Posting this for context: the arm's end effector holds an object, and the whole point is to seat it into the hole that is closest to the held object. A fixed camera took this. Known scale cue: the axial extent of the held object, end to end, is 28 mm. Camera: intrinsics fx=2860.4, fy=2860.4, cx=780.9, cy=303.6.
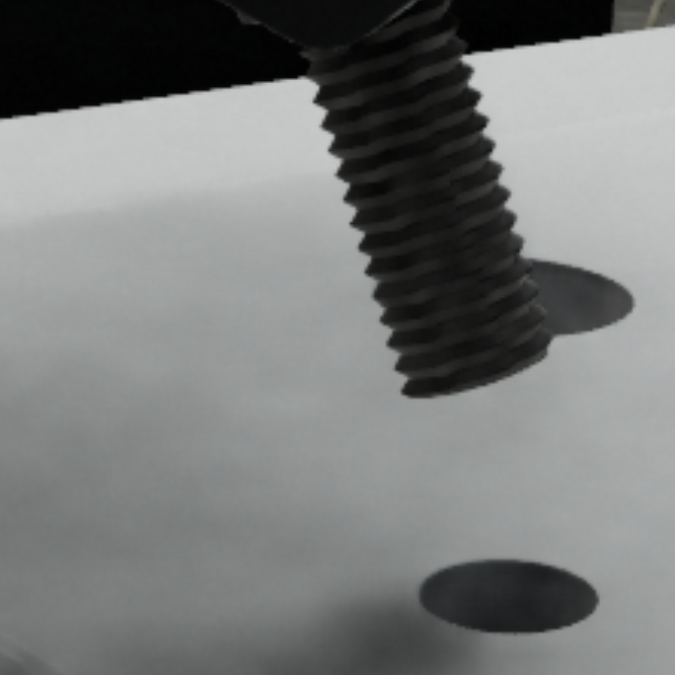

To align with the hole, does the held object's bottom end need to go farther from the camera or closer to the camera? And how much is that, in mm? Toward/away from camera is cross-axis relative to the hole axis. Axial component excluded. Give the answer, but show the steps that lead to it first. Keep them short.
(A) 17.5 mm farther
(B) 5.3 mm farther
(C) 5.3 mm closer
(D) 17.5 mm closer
Bottom at (479,372), hole at (508,594)
Gap along the axis ≈ 10.0 mm
Pushed straight in, it lands at (471,551)
Its miss has a component of 40.9 px farther from the camera
Scale that way ≈ 7.79 px/mm
Offset = 40.9 / 7.79 = 5.3 mm
Answer: C
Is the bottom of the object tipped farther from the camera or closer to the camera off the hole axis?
Closer
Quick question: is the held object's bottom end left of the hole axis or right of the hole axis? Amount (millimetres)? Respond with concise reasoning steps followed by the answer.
Bottom at (479,372), hole at (508,594)
Gap along the axis ≈ 10.0 mm
Pushed straight in, it lands at (471,551)
Its miss has a component of 39.5 px left
Scale that way ≈ 19.56 px/mm
Offset = 39.5 / 19.56 = 2.0 mm
Answer: Left, 2.0 mm
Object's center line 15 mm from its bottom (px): (395,90)
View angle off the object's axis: 79 deg
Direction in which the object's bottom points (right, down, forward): [0.26, 0.94, 0.20]
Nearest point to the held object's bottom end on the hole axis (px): (518,409)
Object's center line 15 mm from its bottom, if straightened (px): (493,86)
